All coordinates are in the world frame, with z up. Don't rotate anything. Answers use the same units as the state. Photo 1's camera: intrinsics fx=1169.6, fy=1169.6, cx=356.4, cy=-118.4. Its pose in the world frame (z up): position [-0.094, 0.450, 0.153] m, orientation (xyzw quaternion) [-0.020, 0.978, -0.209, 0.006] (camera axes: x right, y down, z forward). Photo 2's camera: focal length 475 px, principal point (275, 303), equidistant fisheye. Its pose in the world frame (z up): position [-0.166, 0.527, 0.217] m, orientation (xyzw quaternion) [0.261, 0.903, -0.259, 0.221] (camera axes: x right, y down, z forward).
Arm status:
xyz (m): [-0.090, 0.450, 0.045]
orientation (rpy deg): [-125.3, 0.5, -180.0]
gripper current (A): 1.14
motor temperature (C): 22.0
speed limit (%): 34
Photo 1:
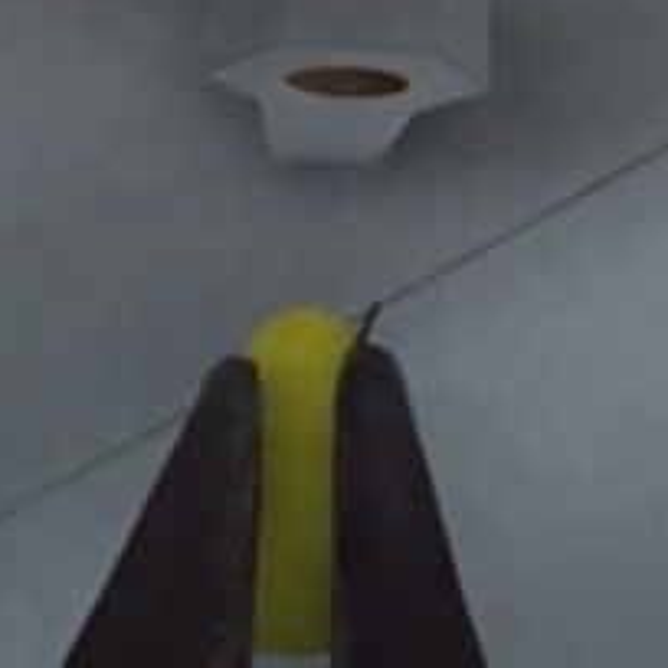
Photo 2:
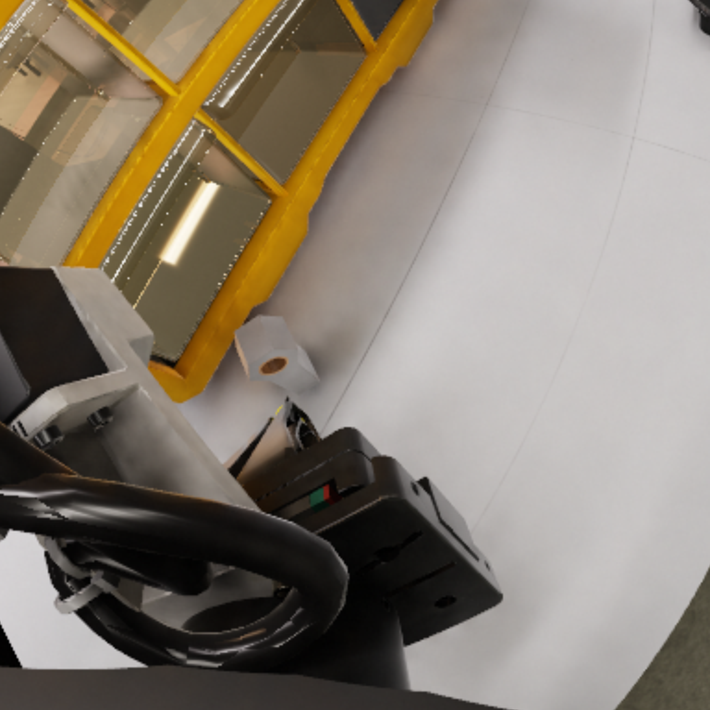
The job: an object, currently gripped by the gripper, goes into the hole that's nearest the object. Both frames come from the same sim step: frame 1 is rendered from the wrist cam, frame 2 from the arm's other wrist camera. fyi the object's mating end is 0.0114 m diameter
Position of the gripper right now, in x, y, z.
[-0.090, 0.450, 0.045]
